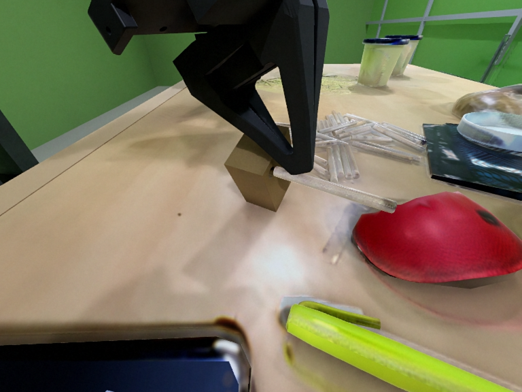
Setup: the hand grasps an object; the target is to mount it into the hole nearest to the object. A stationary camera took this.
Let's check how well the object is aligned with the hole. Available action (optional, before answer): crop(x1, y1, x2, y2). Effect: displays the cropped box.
crop(240, 120, 340, 220)
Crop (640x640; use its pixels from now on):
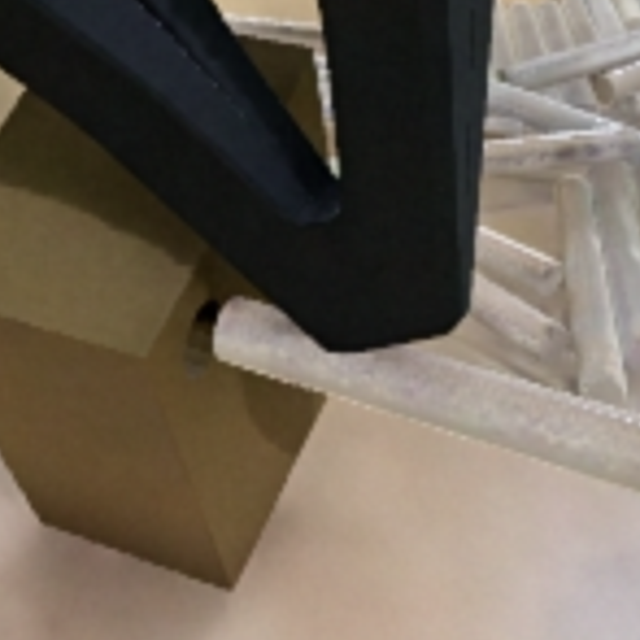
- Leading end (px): (225, 327)
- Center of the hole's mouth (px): (203, 338)
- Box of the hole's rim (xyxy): [184, 299, 221, 377]
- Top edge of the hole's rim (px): (214, 299)
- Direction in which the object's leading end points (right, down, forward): [-0.87, -0.32, 0.38]
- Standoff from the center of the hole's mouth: 0.0028 m
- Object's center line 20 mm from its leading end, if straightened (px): (408, 378)
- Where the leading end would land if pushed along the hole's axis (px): (201, 320)

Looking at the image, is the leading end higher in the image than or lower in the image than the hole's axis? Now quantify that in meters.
0.0018 m higher

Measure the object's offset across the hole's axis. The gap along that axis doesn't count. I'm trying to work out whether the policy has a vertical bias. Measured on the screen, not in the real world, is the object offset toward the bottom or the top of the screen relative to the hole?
Top

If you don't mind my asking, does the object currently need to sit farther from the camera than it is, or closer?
farther

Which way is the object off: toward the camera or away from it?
Toward the camera, 1.9 mm.
